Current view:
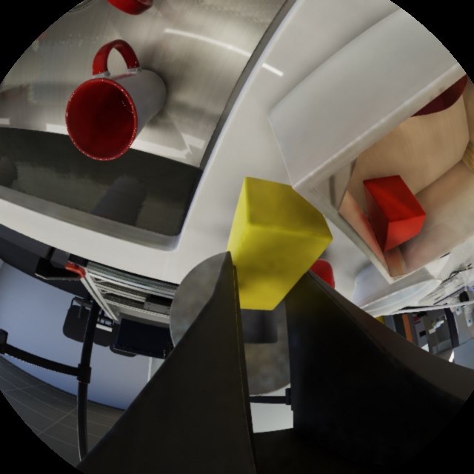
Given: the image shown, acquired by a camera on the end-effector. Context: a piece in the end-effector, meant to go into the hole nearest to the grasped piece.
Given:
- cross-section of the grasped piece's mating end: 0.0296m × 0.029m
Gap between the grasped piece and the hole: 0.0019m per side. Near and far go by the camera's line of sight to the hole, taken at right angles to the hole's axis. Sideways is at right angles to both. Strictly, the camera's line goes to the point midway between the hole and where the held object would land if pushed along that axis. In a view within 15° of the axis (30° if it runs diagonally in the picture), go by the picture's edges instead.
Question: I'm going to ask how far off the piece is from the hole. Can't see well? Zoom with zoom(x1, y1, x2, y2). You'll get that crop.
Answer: zoom(90, 140, 350, 400)
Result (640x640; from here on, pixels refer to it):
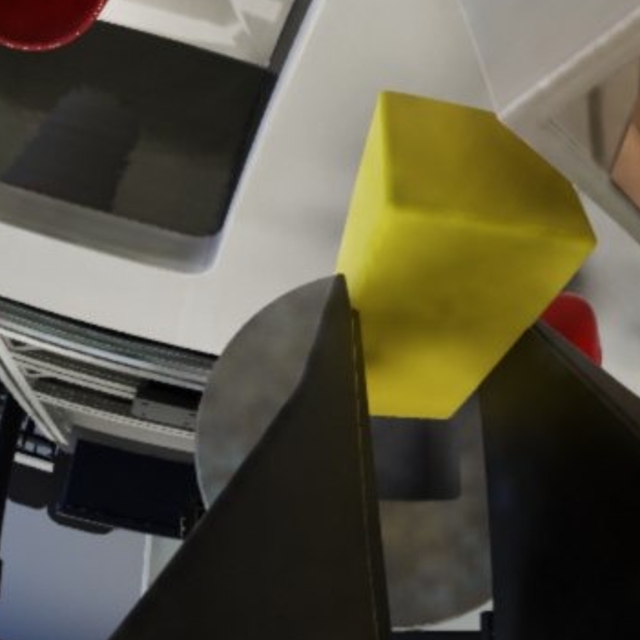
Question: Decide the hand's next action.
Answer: Swing the piece's rear end 7 degrees nearer to the camera, pivoting on its leading end. Move the piece 11.6 mm to the right and 10.5 mm nearer to the camera. Then slide it straight in.
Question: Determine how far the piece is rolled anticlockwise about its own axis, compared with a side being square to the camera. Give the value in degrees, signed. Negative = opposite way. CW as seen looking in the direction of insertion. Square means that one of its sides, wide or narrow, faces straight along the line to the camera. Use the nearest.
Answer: 24
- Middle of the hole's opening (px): [394, 436]
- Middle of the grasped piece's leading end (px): [386, 359]
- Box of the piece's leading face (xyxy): [320, 301, 449, 420]
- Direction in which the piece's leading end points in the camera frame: [-0.19, 0.66, 0.72]
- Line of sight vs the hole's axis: 17 degrees
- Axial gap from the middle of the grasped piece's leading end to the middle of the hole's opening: 14.3 mm
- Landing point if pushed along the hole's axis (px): [376, 379]
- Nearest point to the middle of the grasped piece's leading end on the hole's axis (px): [407, 422]
